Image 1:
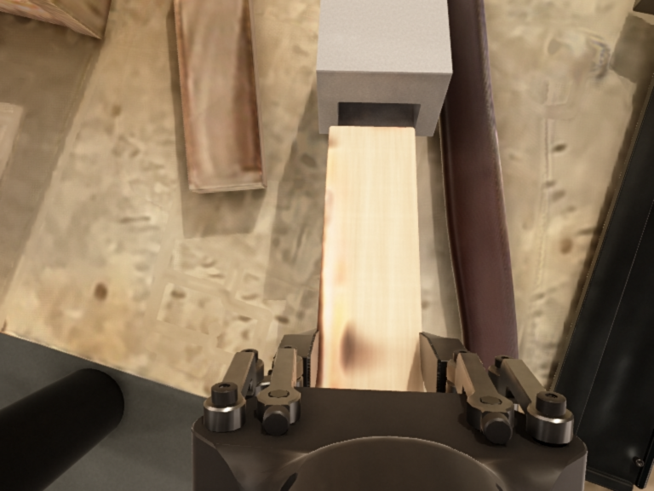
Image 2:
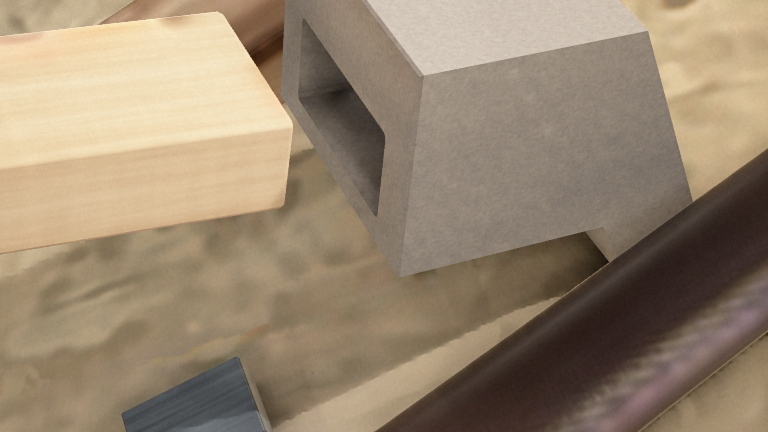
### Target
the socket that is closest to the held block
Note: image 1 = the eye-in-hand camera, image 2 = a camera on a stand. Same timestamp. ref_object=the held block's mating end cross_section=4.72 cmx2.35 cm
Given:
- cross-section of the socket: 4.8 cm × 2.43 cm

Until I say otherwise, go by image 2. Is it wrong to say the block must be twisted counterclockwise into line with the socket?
Yes
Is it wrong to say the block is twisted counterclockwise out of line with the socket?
No
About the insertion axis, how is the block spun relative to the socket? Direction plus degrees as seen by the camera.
CCW 2°
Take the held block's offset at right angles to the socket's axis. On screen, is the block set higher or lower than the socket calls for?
higher
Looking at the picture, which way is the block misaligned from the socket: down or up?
Up
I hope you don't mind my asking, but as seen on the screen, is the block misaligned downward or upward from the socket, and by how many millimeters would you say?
Upward, 5.9 mm
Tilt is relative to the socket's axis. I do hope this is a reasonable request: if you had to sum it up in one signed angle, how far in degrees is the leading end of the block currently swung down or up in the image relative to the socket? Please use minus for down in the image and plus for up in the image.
-3°
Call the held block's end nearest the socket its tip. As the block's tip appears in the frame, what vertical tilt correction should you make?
Tip tilted up
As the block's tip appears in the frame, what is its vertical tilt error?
Tip tilted down
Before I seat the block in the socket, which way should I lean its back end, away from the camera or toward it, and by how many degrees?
Away from the camera, by 2 degrees.
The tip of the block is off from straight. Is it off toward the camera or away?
away
